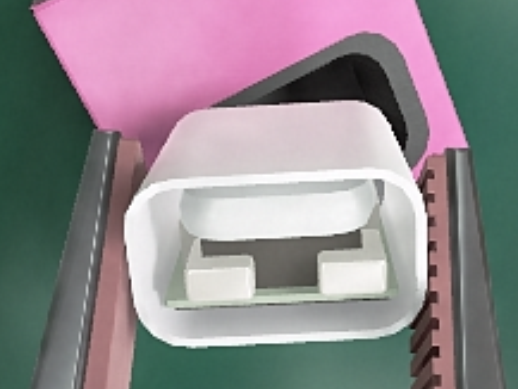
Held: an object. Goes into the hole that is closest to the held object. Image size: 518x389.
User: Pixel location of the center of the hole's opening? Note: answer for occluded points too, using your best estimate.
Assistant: (306, 144)

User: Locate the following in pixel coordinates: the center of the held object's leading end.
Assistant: (282, 167)

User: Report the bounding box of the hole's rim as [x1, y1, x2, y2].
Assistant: [201, 53, 406, 232]

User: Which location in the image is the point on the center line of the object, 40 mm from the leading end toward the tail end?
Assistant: (277, 246)

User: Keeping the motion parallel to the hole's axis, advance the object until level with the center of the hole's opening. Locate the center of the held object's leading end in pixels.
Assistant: (260, 144)

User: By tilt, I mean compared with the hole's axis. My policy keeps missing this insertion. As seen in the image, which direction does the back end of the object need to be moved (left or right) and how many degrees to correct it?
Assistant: Right, 15.1 degrees

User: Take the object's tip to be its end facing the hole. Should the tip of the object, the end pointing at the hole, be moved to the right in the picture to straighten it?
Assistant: No

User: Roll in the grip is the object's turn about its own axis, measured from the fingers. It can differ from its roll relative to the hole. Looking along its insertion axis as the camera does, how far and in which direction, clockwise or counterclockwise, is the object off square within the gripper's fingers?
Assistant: It's 6.4° counterclockwise off square in the fingers.

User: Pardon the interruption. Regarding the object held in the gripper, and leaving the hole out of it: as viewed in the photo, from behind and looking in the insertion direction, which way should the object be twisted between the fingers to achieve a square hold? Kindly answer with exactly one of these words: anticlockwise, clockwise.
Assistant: clockwise

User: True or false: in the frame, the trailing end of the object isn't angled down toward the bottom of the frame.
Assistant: False

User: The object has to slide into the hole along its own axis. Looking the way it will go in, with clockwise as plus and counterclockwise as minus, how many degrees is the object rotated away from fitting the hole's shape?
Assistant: +20.7°

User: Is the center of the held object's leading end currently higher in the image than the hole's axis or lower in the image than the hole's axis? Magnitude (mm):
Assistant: Higher, 0.8 mm
